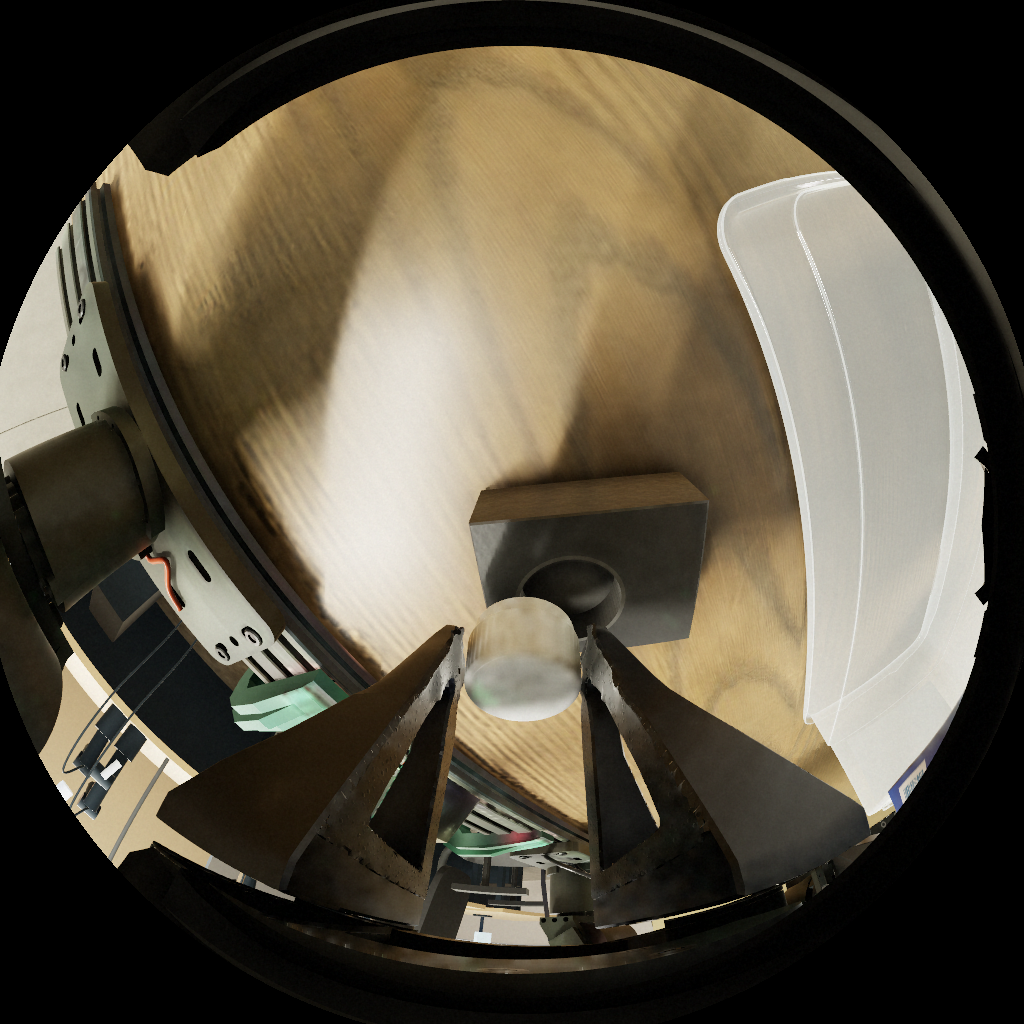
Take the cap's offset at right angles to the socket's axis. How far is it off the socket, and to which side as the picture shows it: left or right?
14 mm to the left
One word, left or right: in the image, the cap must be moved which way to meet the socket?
right
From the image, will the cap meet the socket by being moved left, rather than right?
No
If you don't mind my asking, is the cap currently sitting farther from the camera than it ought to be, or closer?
farther
